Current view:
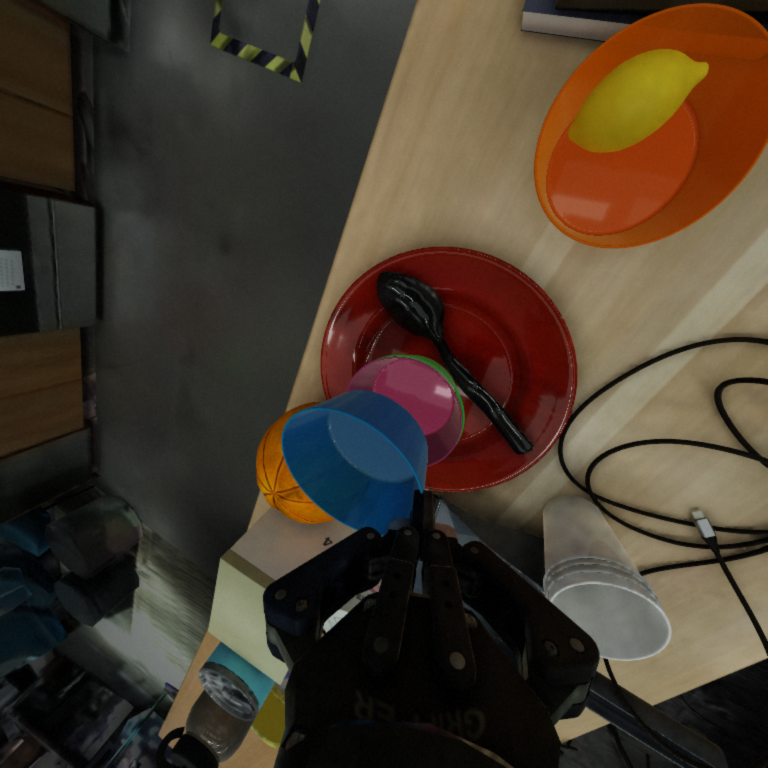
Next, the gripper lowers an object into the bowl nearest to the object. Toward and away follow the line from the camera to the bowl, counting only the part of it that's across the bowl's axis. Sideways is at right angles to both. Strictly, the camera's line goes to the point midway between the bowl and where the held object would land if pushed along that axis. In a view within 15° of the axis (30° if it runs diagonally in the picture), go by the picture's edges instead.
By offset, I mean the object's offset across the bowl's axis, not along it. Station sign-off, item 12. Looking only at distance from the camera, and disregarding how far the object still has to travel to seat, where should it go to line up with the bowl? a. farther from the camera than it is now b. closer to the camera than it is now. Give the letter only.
b

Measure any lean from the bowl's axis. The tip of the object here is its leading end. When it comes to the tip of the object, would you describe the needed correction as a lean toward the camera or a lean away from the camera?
Away

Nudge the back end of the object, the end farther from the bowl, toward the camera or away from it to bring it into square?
Toward the camera

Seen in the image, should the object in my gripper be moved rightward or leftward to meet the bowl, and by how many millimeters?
Rightward, 5.8 mm
